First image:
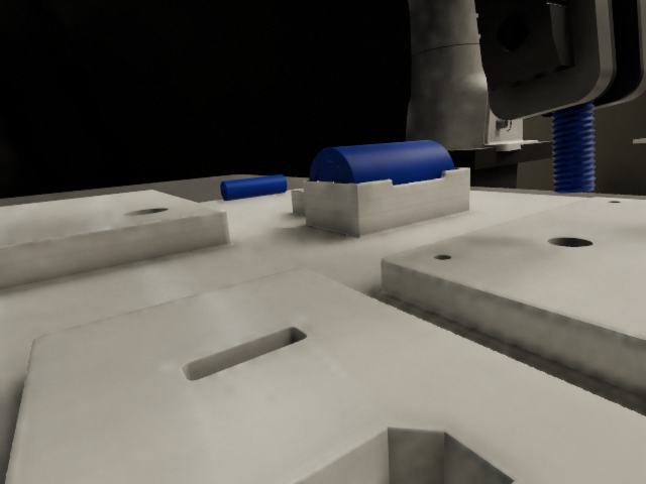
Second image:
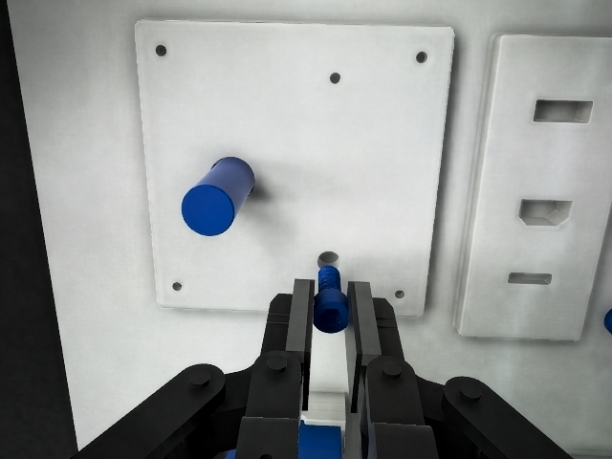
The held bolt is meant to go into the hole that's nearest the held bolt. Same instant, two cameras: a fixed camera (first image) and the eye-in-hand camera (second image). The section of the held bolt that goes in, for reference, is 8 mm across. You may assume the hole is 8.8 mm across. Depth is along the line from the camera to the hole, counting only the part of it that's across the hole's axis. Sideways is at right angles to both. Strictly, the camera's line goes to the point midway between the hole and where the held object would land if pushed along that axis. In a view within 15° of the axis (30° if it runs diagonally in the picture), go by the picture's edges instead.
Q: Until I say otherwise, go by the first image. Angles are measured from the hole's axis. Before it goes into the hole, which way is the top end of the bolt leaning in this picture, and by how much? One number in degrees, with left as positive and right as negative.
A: 5.4°
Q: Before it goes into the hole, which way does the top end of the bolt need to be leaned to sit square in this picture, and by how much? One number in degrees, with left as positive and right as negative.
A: -5.4°
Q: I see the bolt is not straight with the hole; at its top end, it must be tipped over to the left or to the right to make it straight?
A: It must be tipped to the right.
